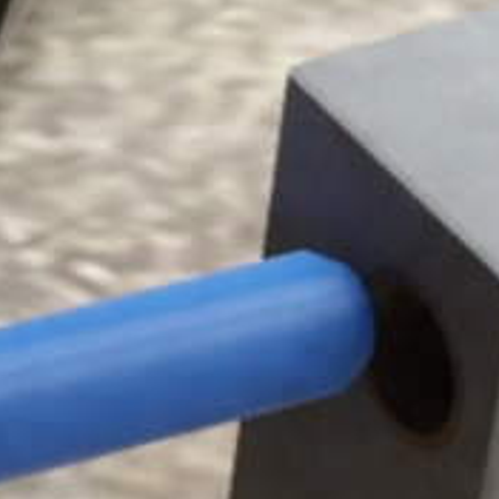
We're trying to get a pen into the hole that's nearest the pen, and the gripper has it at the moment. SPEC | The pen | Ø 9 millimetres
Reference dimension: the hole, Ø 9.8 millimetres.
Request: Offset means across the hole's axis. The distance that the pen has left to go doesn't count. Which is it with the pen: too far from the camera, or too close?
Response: Too far from the camera, 1.9 mm.
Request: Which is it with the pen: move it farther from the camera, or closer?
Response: Move it closer to the camera, 1.9 mm.
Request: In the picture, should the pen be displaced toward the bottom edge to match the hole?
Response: Yes
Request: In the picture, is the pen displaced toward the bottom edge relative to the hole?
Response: No
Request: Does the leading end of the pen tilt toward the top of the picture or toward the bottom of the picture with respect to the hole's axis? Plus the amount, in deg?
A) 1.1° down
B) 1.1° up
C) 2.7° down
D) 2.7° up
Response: C
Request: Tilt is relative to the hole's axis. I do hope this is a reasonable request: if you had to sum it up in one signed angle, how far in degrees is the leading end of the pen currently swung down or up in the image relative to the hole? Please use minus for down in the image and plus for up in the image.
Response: -2.7°
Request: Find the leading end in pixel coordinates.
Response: (342, 316)
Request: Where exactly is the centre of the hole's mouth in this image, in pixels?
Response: (407, 359)
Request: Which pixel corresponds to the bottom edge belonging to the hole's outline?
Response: (432, 436)
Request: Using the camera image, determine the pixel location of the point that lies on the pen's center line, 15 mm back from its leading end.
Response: (138, 369)
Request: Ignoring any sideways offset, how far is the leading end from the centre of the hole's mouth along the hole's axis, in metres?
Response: 0.0024 m
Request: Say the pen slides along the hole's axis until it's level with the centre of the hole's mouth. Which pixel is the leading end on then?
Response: (373, 305)
